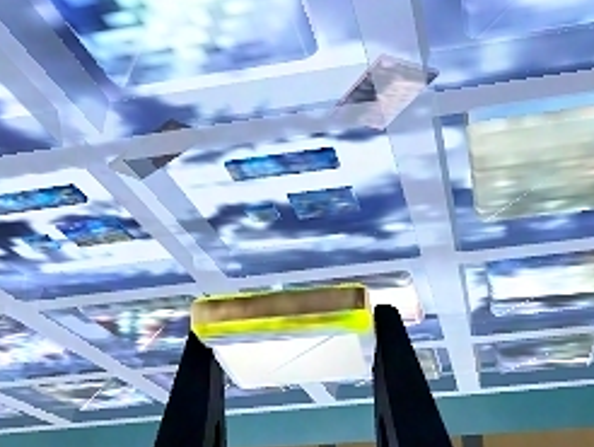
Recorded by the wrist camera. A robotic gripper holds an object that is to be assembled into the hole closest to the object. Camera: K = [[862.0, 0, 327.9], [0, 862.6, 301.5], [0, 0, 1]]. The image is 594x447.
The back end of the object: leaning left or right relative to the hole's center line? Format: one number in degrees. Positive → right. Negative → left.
0.7
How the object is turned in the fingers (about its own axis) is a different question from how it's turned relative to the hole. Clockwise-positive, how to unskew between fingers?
+7.4°
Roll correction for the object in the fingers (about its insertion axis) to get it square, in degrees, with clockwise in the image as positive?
7.4°
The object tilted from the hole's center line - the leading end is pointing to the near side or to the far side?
Far side
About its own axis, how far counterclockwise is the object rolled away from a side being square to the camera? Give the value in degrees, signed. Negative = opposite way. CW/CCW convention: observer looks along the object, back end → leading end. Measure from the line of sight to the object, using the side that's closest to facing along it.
8.2
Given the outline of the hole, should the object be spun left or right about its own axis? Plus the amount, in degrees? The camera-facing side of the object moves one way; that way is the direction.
5.0 deg left
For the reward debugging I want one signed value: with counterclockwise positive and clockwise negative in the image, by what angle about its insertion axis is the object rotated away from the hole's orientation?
-5.0°
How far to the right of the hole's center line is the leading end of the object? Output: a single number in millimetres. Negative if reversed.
-0.1
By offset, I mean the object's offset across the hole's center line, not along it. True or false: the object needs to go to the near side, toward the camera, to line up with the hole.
True
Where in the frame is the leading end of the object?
(294, 325)
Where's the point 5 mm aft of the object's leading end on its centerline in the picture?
(295, 355)
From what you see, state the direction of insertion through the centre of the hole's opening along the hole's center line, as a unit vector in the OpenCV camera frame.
[-0.04, -0.94, 0.34]
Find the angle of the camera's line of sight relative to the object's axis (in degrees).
69.9
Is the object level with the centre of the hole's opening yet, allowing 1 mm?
No
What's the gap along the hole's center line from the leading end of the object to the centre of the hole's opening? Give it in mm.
15.8 mm
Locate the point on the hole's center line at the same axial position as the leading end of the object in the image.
(294, 308)
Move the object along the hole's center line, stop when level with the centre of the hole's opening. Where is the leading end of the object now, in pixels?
(292, 236)
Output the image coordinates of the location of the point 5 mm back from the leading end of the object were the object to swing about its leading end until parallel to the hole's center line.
(295, 355)
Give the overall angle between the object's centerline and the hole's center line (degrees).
1.8
